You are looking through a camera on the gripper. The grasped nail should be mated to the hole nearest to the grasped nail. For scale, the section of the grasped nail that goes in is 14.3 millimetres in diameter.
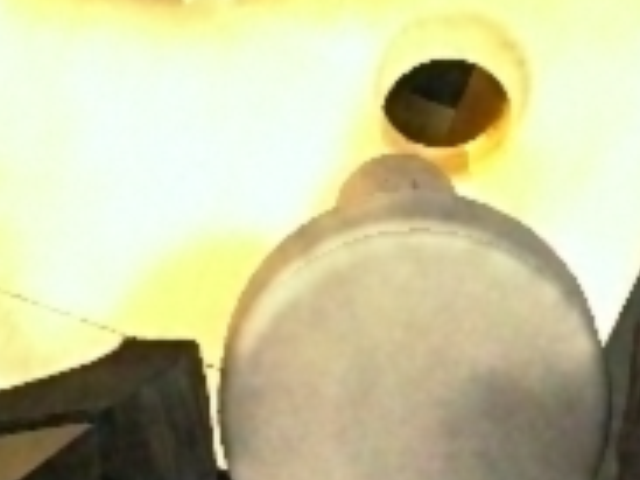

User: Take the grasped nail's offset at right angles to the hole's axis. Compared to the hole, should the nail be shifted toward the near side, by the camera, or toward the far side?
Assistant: Toward the near side, 6.3 mm.
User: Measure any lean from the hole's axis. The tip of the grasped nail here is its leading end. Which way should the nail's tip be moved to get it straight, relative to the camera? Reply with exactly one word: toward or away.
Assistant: toward
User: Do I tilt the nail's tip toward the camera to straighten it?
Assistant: Yes.
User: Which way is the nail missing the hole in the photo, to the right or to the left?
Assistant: It's missing it to the left.
